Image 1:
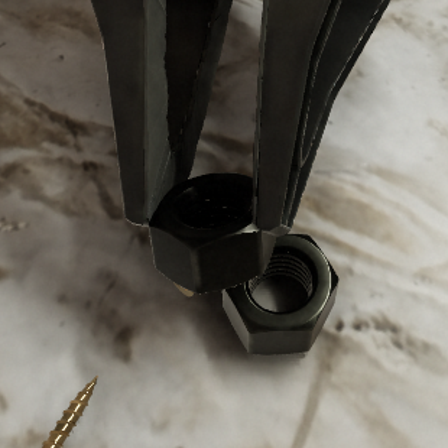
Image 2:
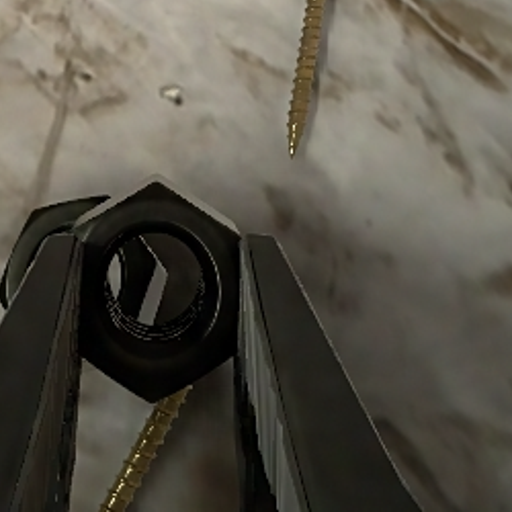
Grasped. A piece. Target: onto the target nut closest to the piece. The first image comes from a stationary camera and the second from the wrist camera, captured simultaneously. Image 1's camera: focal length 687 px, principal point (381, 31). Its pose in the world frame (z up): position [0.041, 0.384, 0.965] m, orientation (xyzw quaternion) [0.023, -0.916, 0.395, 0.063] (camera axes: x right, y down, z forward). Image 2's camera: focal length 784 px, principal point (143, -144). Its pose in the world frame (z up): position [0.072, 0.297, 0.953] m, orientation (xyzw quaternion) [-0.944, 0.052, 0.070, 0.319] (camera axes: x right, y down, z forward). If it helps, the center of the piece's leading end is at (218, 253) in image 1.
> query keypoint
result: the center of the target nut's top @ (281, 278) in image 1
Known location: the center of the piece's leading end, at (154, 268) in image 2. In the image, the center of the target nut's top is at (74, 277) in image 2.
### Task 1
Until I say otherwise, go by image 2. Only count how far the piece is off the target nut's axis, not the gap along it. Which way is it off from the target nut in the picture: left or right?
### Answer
Right
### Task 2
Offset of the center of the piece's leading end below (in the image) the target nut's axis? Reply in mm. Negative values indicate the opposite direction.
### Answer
0.4
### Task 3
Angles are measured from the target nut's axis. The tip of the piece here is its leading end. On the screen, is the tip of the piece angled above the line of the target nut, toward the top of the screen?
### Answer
Yes
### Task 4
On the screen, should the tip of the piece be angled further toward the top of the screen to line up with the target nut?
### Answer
No
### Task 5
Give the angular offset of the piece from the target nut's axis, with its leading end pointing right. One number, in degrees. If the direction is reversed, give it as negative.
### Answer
-7.9
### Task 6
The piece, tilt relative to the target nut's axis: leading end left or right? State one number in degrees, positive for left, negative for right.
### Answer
7.9
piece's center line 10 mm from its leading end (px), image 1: (214, 210)
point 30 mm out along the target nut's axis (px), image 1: (287, 195)
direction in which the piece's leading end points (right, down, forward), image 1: [0.00, 0.93, 0.38]
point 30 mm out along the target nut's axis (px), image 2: (10, 230)
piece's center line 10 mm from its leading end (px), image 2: (154, 287)
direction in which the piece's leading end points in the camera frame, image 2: [0.02, 0.28, 0.96]
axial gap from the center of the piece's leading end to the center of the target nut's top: 6.6 mm
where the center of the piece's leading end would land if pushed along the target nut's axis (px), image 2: (162, 277)
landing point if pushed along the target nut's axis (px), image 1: (219, 270)
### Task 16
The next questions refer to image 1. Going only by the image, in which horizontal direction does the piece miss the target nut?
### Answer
Leftward
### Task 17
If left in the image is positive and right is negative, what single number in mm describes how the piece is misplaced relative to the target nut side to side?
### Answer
+12.3 mm
